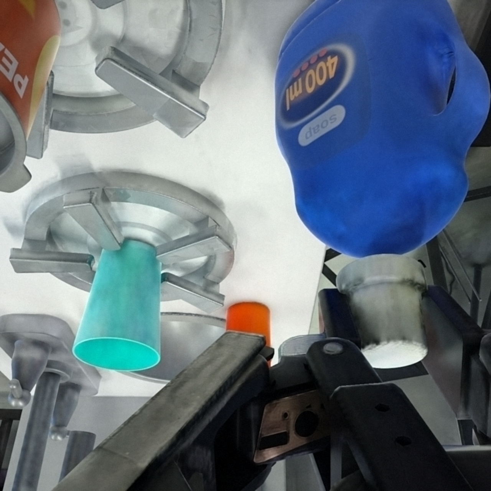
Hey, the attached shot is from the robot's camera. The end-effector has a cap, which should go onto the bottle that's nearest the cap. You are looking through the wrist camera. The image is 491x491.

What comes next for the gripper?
Shift the cap 5.1 mm right. Then slide it straight on.
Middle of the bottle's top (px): (392, 245)
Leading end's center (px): (379, 276)
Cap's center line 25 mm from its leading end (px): (391, 356)
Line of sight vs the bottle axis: 57°
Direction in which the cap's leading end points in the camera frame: [0.01, -0.84, 0.55]
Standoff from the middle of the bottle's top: 9.8 mm
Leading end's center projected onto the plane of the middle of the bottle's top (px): (375, 248)
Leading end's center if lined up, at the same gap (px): (397, 273)
